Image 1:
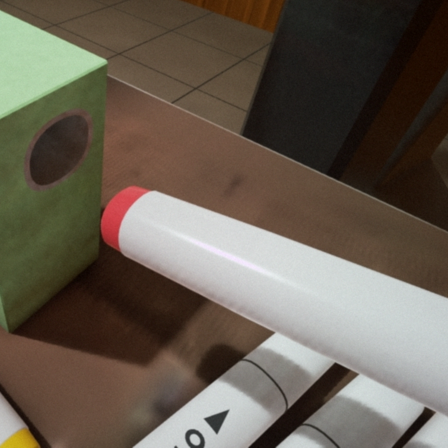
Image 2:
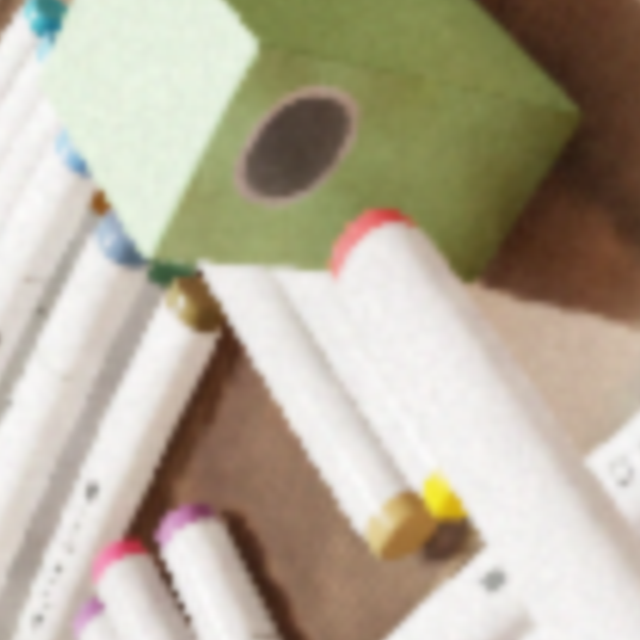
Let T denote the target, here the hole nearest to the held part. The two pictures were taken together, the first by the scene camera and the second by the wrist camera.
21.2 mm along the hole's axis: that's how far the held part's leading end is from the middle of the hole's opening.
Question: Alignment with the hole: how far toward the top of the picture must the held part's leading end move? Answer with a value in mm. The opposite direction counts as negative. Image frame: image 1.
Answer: 5
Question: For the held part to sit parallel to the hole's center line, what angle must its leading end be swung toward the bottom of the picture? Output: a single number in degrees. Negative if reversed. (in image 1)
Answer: -9
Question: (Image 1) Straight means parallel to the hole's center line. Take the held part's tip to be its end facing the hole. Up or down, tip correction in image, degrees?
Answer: Up 9°
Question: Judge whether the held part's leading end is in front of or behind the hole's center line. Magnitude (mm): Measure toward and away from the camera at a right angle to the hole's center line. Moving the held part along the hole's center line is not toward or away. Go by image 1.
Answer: 1 mm behind
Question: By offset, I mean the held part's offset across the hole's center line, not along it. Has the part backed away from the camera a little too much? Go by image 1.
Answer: Yes
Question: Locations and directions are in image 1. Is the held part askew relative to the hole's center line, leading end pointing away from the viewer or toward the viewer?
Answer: Away
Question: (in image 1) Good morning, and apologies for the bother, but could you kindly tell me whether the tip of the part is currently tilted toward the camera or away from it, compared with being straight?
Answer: Away
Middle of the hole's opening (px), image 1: (60, 150)
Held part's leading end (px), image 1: (119, 214)
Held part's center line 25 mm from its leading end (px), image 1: (225, 259)
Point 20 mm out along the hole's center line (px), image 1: (125, 191)
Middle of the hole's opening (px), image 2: (297, 147)
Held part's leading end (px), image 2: (371, 246)
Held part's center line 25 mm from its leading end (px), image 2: (433, 344)
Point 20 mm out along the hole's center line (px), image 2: (356, 223)
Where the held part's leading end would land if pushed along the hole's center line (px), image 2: (308, 165)
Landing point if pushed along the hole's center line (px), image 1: (52, 169)
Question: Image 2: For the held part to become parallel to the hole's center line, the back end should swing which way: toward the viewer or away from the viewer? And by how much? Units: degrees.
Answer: 11° away
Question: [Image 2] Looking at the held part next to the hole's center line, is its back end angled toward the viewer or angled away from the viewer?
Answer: Toward
